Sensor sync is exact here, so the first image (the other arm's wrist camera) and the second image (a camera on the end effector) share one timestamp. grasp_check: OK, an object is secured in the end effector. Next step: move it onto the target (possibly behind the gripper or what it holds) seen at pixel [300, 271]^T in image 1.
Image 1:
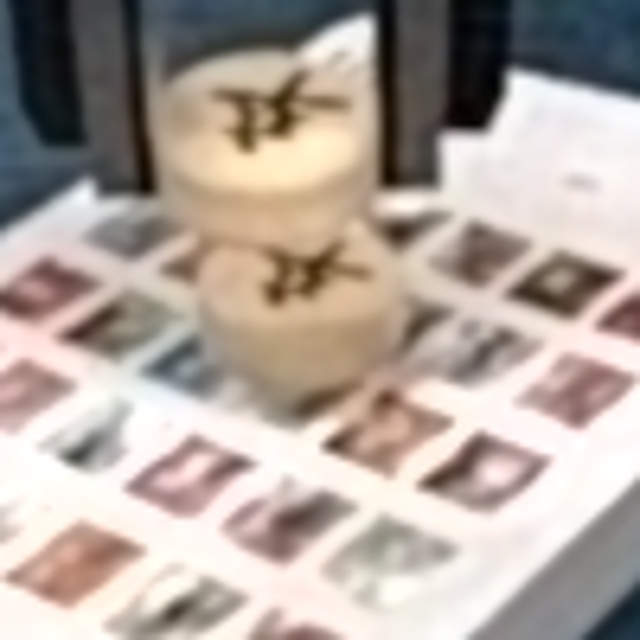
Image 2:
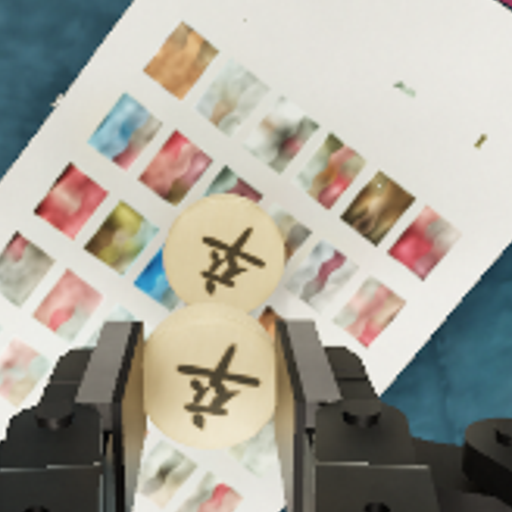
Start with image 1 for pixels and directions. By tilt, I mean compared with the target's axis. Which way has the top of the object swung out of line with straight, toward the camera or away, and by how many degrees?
Toward the camera, 5°
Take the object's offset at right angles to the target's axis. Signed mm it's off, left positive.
3.2 mm
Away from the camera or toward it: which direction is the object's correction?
Away from the camera.
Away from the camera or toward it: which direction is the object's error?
Toward the camera.
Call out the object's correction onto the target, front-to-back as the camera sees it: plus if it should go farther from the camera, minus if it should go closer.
+16.7 mm
